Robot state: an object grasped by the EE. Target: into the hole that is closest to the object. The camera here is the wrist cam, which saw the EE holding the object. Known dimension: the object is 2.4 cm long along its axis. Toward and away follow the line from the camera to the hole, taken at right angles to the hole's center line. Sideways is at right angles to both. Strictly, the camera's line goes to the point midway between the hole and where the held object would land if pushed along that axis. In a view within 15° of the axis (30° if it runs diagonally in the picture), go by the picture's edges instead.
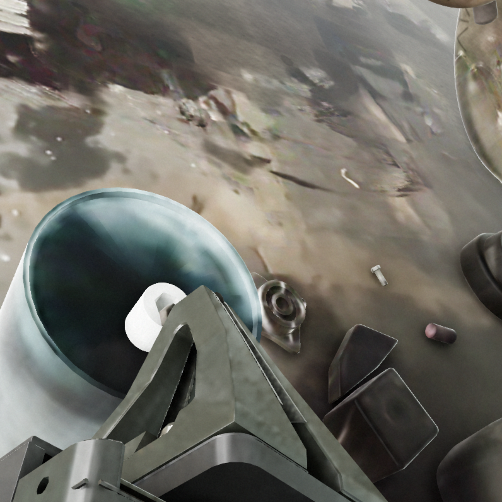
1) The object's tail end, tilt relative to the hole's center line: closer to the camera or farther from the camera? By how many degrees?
1 deg closer

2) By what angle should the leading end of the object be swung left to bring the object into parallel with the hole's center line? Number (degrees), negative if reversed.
-19

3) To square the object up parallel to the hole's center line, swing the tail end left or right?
left

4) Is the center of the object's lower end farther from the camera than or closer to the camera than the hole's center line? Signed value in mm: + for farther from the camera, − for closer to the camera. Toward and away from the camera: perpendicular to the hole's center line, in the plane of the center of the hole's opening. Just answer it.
-6.9

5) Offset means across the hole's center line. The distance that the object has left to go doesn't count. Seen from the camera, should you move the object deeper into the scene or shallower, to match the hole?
Deeper
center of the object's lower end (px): (168, 318)
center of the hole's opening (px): (168, 305)
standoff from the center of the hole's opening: 3.2 mm
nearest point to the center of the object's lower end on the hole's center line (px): (171, 300)
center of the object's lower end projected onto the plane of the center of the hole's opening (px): (164, 323)
